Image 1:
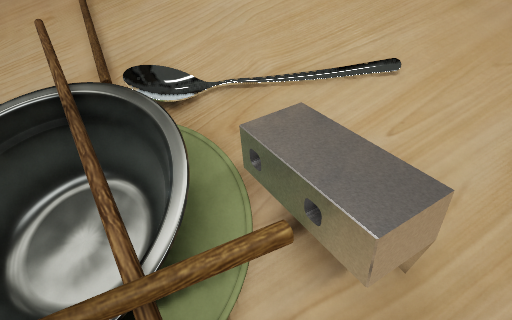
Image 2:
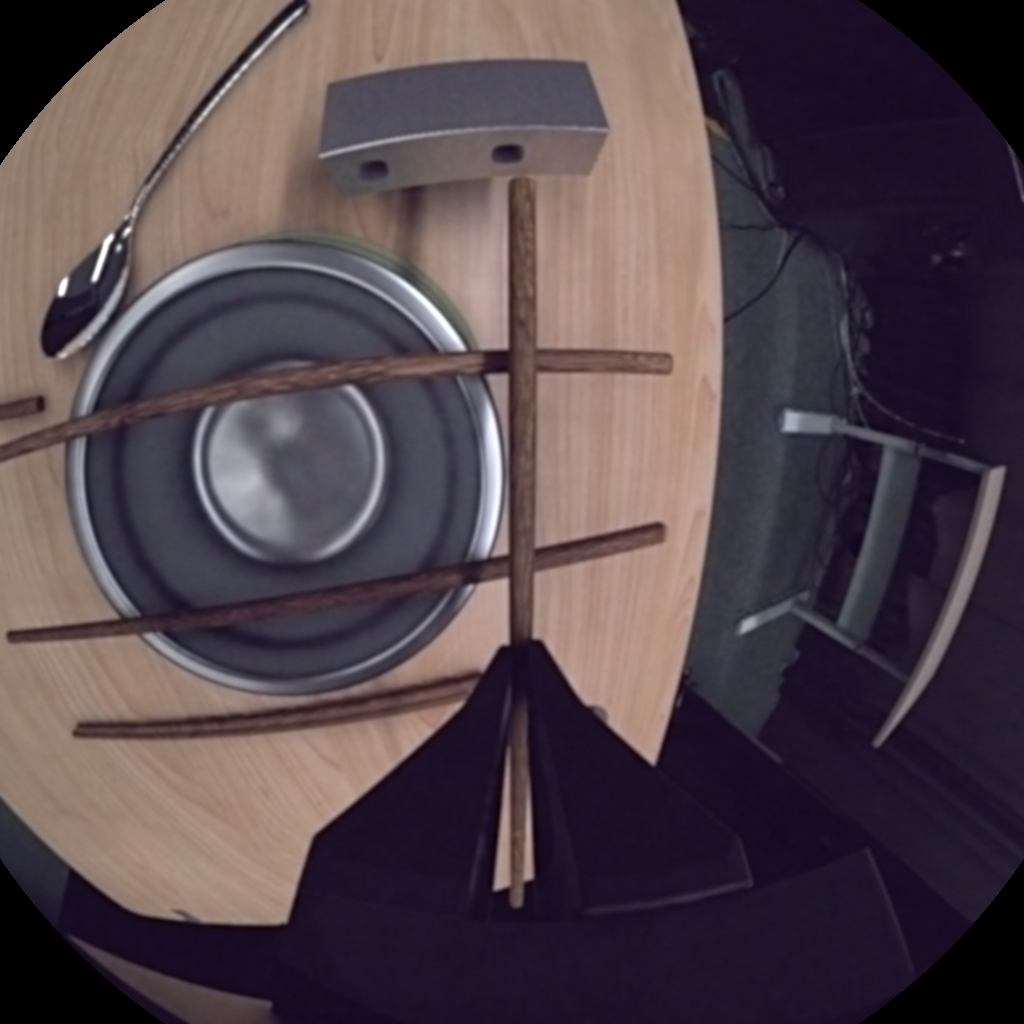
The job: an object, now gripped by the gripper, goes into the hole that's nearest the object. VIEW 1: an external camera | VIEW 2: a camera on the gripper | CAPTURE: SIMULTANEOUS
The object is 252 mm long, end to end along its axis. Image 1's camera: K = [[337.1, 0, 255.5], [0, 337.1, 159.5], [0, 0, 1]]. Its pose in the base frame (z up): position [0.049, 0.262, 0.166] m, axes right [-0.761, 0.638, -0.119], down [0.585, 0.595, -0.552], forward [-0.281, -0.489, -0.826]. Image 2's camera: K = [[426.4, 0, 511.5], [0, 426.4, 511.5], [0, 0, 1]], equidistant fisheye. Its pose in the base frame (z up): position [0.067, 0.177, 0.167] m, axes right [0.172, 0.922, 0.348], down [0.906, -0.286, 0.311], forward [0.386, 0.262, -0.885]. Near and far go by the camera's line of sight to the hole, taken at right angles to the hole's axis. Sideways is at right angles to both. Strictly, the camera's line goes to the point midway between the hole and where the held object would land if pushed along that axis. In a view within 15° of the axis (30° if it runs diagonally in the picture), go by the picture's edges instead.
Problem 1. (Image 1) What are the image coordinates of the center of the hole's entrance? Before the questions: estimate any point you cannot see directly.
[312, 212]

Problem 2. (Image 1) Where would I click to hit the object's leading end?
[289, 230]

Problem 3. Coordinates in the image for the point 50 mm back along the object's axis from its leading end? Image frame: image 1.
[135, 293]

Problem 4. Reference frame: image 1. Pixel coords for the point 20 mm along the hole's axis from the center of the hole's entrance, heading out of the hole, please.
[264, 237]

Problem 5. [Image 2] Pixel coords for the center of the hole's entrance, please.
[507, 154]

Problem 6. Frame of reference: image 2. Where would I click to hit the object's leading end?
[521, 183]

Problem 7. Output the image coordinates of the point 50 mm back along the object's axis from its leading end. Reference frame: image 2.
[522, 350]

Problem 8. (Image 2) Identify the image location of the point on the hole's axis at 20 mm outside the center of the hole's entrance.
[516, 207]

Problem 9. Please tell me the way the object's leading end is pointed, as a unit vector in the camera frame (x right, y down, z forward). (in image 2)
[0.00, -0.99, -0.13]

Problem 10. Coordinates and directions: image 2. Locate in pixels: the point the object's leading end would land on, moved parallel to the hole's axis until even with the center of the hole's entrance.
[516, 153]

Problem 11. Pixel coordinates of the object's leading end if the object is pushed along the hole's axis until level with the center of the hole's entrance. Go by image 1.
[317, 215]

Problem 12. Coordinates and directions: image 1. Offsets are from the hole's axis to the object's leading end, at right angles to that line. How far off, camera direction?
2 mm too close to the camera.

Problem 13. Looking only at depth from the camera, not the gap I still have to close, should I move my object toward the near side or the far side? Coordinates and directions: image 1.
Toward the far side.

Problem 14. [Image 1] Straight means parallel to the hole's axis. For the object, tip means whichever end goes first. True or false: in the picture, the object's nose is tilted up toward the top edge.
False

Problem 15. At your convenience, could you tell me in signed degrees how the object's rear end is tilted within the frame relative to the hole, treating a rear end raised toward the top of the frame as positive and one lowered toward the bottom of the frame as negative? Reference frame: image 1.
+5.6°

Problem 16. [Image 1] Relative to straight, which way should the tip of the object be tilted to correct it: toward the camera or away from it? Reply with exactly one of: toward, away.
away

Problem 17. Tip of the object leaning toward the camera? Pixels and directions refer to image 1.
Yes
